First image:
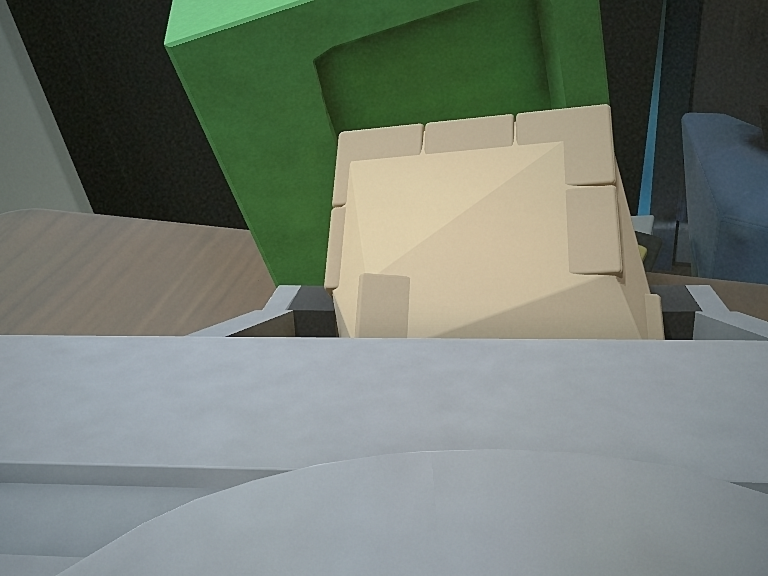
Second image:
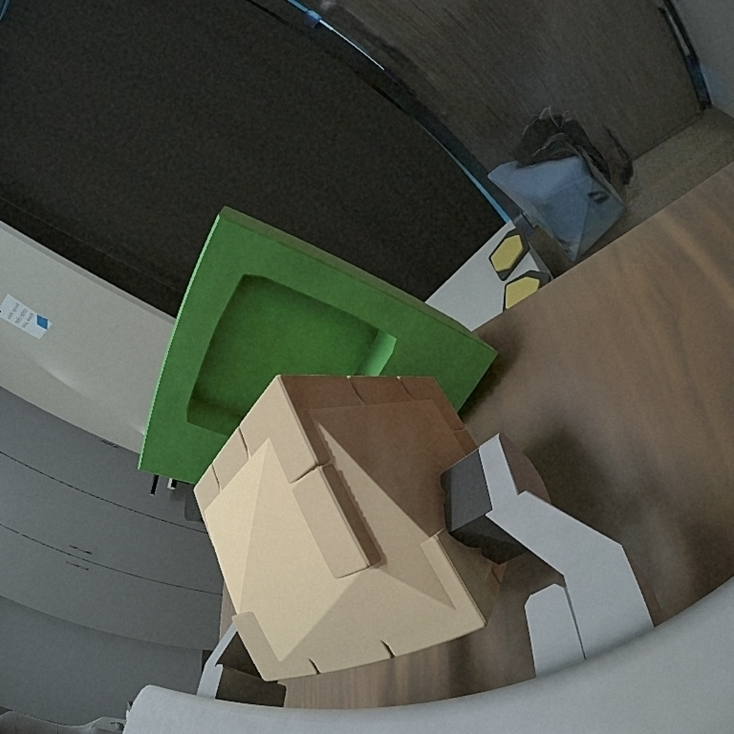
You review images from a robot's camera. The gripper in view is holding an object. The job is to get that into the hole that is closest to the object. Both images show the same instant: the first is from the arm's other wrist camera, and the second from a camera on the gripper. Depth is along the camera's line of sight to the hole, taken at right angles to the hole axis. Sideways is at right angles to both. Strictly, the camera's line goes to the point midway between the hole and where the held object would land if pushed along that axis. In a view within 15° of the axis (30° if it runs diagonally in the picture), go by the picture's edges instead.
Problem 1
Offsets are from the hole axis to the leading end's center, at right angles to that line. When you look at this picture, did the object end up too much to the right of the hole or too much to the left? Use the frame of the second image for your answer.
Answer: right

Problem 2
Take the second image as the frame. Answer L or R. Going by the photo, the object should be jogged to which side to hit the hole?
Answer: L

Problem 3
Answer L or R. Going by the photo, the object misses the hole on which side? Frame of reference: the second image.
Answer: R

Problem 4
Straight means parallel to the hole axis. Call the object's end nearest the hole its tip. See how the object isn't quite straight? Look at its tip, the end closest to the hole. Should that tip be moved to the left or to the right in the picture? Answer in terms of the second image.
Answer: Right

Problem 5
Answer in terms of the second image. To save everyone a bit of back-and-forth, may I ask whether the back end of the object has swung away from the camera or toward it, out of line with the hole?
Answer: Away

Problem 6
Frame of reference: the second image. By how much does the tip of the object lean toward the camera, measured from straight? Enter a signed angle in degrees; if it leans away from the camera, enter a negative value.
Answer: 29°

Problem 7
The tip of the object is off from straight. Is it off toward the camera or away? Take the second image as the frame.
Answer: toward
